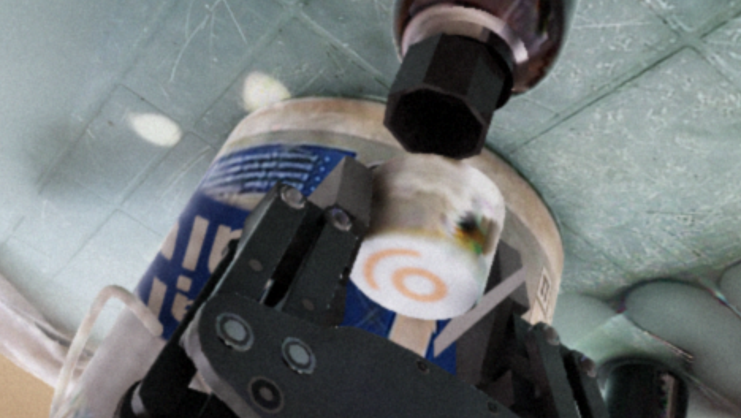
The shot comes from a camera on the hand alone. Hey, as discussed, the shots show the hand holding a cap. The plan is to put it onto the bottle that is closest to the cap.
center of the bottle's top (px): (434, 125)
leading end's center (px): (434, 202)
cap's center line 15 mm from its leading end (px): (418, 257)
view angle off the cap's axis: 52°
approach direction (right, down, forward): [0.29, -0.77, 0.56]
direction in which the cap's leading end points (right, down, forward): [0.26, -0.78, 0.57]
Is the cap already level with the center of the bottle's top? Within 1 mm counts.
no
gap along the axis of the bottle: 23.1 mm
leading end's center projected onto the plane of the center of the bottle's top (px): (460, 128)
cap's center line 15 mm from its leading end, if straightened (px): (416, 256)
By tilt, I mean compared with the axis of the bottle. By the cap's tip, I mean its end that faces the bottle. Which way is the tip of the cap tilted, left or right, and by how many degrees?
Left, 2 degrees
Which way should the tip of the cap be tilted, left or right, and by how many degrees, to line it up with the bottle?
Right, 2 degrees
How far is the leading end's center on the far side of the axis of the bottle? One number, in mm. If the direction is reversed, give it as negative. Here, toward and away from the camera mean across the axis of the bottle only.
-1.8
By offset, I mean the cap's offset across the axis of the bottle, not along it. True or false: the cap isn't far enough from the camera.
True
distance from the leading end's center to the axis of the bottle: 6.1 mm
